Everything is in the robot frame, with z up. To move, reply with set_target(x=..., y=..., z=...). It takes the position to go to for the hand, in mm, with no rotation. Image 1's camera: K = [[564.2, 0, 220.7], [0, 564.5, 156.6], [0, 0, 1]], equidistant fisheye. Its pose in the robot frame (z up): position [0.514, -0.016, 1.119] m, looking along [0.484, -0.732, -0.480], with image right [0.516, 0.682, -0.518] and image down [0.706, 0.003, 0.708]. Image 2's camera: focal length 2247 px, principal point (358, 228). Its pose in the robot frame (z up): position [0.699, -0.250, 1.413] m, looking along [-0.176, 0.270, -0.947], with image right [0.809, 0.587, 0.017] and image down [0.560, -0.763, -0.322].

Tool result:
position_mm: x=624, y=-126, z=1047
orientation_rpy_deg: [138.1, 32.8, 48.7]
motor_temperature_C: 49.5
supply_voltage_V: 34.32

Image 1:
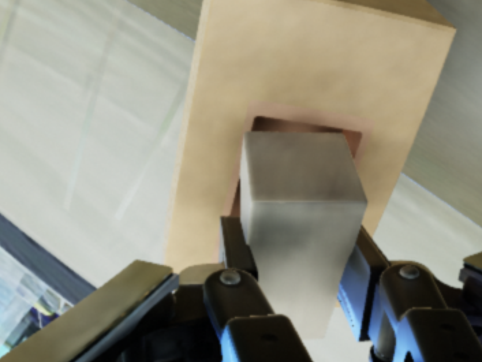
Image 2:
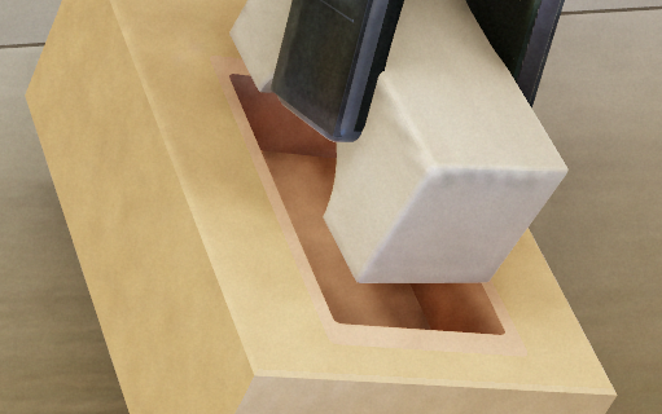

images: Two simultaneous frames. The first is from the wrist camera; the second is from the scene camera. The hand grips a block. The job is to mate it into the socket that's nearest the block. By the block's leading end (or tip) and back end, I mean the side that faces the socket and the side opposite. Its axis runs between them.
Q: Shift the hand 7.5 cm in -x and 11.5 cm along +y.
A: set_target(x=549, y=-11, z=1047)

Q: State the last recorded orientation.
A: [138.1, 32.8, 48.7]

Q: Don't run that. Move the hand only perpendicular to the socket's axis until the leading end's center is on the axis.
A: set_target(x=629, y=-127, z=1048)
